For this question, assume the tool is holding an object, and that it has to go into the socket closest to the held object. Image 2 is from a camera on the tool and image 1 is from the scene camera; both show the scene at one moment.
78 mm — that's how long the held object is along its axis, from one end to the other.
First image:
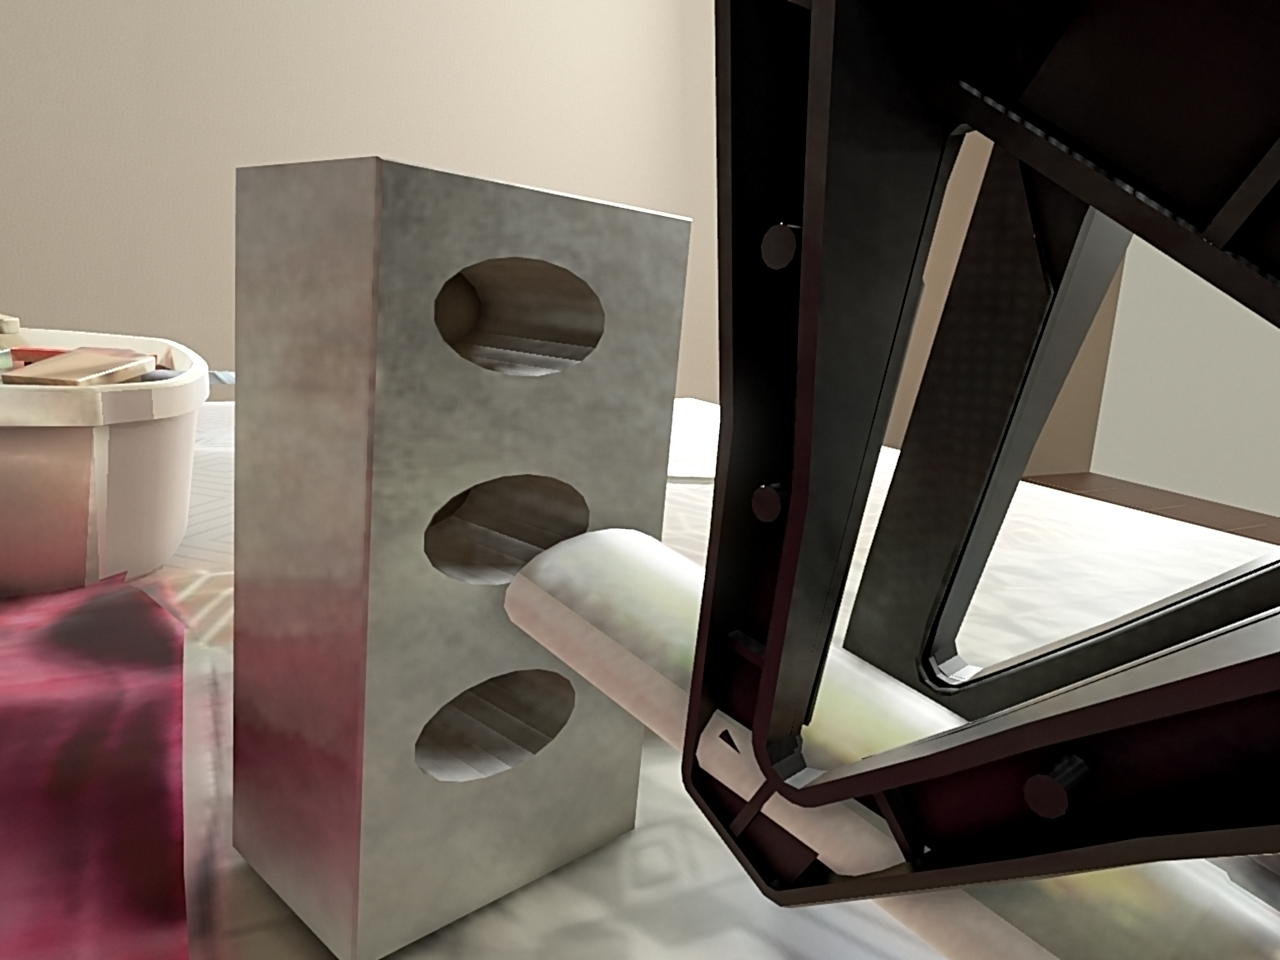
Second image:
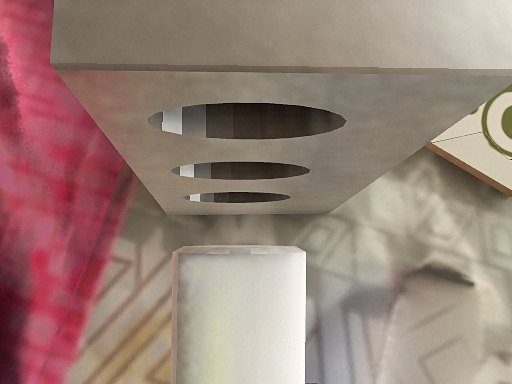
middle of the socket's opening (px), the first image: (513, 529)
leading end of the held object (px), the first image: (584, 576)
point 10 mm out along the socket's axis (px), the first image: (566, 548)
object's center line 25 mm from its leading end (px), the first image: (747, 684)
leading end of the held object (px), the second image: (240, 245)
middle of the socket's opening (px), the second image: (241, 171)
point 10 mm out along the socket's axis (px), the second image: (241, 223)
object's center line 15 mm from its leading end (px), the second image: (239, 324)
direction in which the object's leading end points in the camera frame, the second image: [0.01, -1.00, 0.02]
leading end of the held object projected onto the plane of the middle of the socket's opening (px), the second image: (239, 174)
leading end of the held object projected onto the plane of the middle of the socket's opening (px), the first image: (510, 548)
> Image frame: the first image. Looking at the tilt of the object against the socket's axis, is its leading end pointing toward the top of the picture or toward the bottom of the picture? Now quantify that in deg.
10° up
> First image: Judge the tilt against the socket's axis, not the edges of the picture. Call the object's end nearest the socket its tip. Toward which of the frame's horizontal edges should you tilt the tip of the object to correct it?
Toward the bottom edge
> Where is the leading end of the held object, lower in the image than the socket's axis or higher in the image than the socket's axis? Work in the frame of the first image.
lower
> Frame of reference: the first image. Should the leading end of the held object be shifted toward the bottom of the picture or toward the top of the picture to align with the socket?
up
